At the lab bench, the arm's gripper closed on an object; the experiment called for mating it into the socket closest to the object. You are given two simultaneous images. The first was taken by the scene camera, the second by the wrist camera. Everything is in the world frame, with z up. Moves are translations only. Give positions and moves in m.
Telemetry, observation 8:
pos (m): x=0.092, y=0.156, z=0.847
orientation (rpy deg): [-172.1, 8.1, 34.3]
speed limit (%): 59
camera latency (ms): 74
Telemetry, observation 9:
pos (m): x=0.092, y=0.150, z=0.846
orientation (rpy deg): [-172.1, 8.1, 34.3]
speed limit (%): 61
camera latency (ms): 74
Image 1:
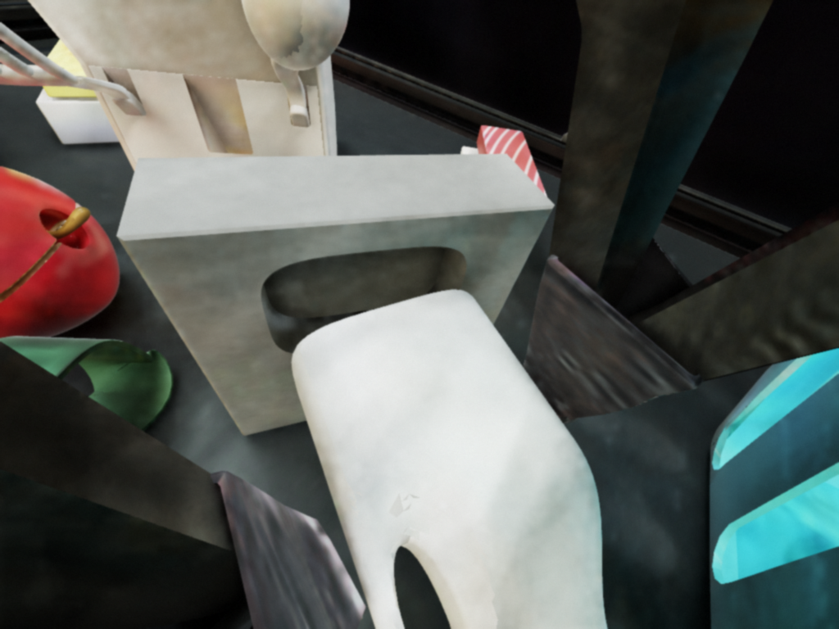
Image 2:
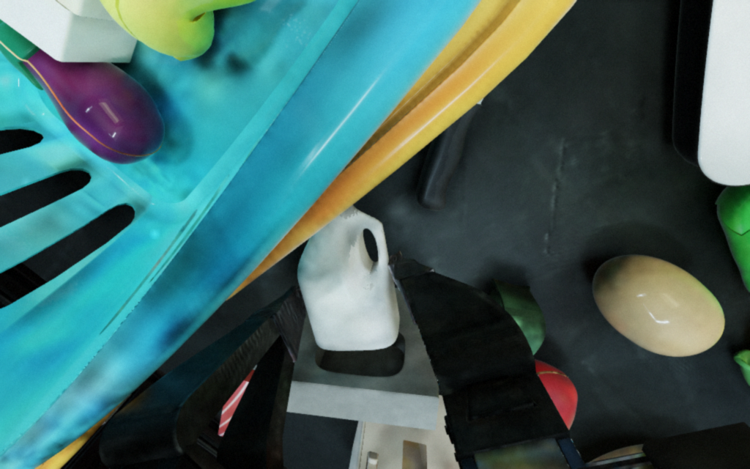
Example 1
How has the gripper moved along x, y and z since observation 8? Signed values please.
x=0.000, y=-0.006, z=-0.001
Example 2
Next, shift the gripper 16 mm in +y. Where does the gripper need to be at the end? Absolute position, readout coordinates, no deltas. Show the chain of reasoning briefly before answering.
Now at x=0.092, y=0.150, z=0.846
Move by x=0.000, y=0.016, z=0.000
x: 0.092 + 0.000 = 0.092
y: 0.150 + 0.016 = 0.166
z: 0.846 + 0.000 = 0.846
=> x=0.092, y=0.166, z=0.846
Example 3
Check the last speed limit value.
61%
